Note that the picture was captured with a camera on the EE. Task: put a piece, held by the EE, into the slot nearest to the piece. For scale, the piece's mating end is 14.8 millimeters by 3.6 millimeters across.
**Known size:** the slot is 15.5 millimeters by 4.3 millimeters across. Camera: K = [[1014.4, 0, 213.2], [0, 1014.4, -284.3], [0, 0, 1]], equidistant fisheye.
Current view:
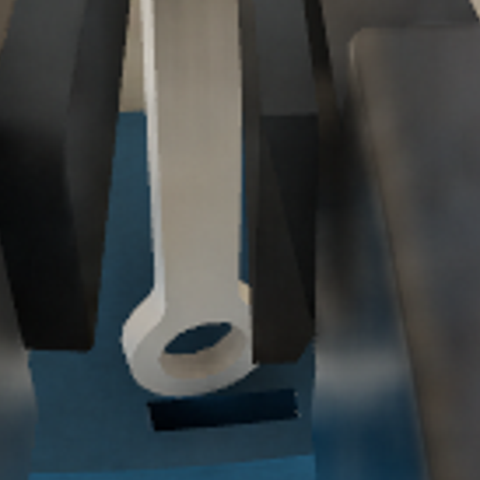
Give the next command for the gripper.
Tilt the piece's rear end 5 degrees left and 4 degrees away from the camera, pivoting on its leading end. Twist it 15 degrees clockwise, as seen from its rear end. Move the piece 1.7 mm right and 3.6 mm toward the camera. Then push it straight in.
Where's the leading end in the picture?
(199, 381)
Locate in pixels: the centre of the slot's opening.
(221, 410)
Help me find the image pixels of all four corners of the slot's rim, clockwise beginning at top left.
(146, 401), (294, 387), (298, 418), (146, 432)
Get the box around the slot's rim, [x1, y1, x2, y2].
[146, 387, 298, 432]
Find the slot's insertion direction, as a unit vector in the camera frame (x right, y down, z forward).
[0.11, 0.97, 0.22]
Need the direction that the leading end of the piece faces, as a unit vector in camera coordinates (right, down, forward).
[0.01, 0.96, 0.27]
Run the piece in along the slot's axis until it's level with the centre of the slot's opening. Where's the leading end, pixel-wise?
(200, 389)
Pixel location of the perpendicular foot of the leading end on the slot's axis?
(219, 403)
